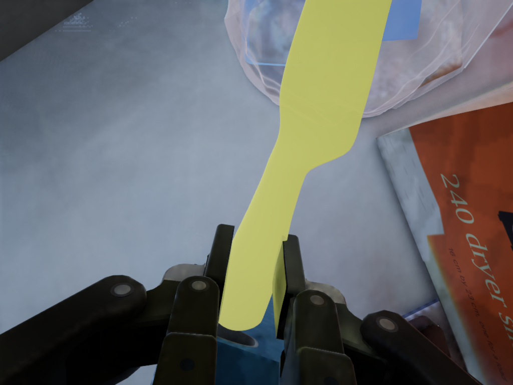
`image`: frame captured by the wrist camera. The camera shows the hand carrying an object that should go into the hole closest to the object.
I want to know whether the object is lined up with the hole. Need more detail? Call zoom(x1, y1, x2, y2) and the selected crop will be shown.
zoom(140, 145, 380, 385)
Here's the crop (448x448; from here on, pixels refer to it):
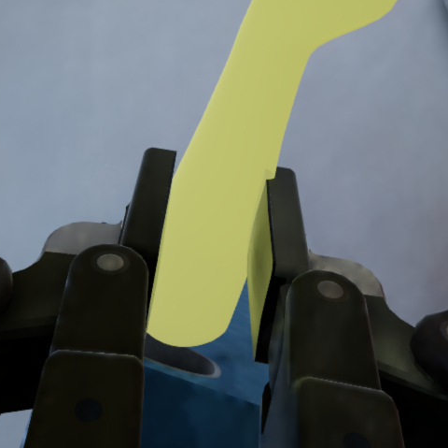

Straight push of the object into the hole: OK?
Not yet. Tilt the object's rear end 28° farther from the camera, pivoting on its leading end. Then guide it straight in.

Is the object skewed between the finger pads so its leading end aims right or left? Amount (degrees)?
6° left

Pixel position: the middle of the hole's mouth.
[160, 349]

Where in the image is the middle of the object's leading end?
[172, 341]

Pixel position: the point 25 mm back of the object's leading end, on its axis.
[197, 274]

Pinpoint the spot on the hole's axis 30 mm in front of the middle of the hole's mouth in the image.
[206, 239]

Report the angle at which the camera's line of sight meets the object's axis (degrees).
37

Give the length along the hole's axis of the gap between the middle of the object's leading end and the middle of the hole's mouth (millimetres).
2.3

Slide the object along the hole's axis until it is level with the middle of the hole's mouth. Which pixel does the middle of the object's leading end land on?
[169, 349]

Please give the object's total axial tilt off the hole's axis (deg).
28
